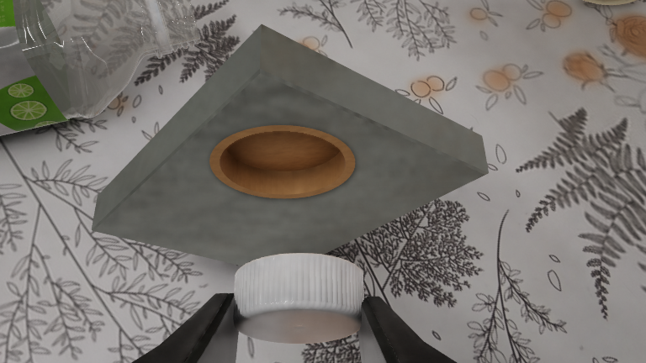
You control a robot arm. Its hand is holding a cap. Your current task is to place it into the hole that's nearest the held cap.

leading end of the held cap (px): (299, 277)
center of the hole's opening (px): (283, 165)
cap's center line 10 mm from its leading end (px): (299, 315)
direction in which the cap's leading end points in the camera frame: [-0.02, -0.87, 0.50]
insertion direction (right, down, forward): [-0.02, -0.88, 0.48]
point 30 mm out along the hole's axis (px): (281, 272)
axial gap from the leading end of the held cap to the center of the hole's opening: 28 mm
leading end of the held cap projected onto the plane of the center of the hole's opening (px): (299, 180)
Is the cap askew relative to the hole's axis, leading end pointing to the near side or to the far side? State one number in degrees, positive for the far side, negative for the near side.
+1.4
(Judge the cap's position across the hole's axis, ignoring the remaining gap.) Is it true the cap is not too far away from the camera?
No
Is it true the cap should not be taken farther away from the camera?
Yes
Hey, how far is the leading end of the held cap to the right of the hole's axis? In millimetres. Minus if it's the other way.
+4
